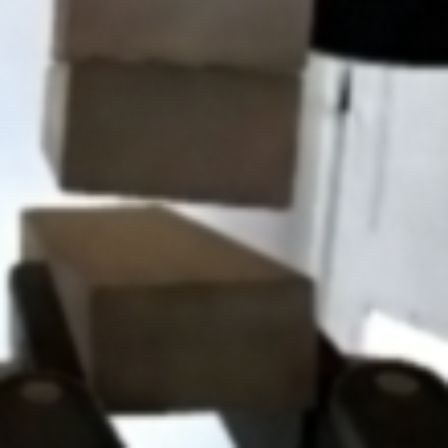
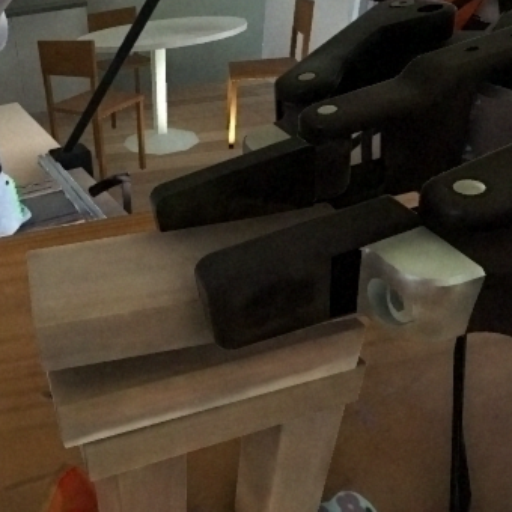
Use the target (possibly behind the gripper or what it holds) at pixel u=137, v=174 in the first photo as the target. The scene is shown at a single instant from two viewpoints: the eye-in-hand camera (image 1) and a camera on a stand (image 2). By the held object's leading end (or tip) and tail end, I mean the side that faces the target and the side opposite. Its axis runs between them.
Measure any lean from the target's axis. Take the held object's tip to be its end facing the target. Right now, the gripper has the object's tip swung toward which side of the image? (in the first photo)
Left
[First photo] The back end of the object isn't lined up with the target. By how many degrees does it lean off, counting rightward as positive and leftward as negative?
+6°
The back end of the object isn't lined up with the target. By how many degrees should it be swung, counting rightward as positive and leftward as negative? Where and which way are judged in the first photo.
-6°
